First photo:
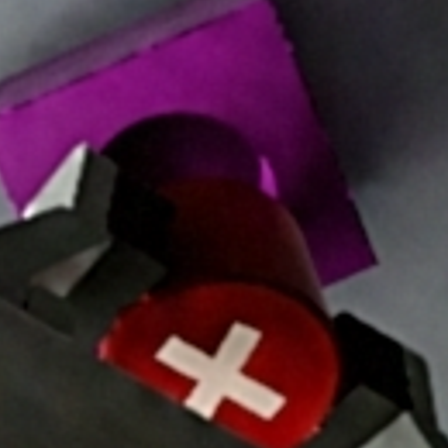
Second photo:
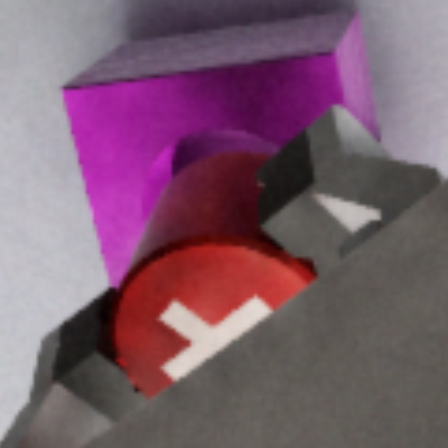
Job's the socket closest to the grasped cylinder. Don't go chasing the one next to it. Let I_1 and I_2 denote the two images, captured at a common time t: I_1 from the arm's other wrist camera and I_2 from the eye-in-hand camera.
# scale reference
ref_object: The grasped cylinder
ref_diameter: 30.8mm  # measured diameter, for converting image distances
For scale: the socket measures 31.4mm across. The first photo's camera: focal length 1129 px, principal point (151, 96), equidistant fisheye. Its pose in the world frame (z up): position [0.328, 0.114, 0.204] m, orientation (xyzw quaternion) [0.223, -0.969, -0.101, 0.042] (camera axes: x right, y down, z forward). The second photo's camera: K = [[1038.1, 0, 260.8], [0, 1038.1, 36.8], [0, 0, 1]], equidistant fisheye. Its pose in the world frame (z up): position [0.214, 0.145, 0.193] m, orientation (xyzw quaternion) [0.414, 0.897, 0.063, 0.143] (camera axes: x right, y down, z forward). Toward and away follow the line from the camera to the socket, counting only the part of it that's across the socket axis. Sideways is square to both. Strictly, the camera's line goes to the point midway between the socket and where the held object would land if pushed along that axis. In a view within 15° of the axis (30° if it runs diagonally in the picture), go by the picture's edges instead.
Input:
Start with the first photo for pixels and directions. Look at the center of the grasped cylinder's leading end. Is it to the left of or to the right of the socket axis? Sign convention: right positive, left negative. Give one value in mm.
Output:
2.1

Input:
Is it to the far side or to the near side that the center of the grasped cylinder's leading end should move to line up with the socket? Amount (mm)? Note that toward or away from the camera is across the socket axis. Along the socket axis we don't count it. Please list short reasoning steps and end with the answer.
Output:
The first photo: leading end at (205, 268), socket at (179, 207)
The second photo: leading end at (245, 238), socket at (228, 215)
Let g be the gap along the axis, d the offset away from the first photo's camera, and s the offset to the right in the first photo
s ≈ 2.1 mm
In the first photo it looks 9.7 mm out along the axis: 0.32 g + 0.95 d - 0.02 s = 9.7
In the second photo it looks 1.9 mm out along the axis: 0.45 g - 0.41 d - 0.79 s = 1.9
Solving: g = 13.2 mm, d = 5.8 mm
Answer: 5.8 mm to the near side

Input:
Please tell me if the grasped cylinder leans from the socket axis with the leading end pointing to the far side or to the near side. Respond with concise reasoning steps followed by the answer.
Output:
Leading end at (205, 268)
30 mm back along its center line: (223, 379)
If it were straight, that would be at (224, 354)
The difference has a component of 25.0 px to the far side
At about 7.02 px/mm, that's 25.0 / 7.02 = 3.6 mm
Its back end leans asin(3.6 / 30) = 7° that way, so its leading end points to the near side
Answer: Near side

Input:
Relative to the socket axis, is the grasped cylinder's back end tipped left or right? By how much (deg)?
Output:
2° left

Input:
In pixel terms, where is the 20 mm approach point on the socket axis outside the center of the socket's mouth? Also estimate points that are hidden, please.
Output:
(187, 251)

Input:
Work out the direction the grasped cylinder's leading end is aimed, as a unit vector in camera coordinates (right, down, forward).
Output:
[-0.03, -0.33, 0.94]

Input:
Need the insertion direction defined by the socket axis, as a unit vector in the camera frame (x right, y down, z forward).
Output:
[-0.04, -0.22, 0.98]

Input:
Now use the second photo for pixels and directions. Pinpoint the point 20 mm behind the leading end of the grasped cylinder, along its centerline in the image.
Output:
(231, 301)

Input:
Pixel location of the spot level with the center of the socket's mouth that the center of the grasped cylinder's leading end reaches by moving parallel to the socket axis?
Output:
(262, 207)

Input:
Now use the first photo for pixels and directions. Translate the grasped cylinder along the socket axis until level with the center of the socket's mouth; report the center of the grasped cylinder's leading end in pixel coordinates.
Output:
(199, 239)

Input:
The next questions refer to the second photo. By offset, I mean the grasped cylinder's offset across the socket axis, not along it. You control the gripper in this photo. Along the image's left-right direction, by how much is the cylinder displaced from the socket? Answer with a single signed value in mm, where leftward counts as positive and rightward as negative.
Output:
-4.4 mm

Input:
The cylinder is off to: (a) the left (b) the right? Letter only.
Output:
b
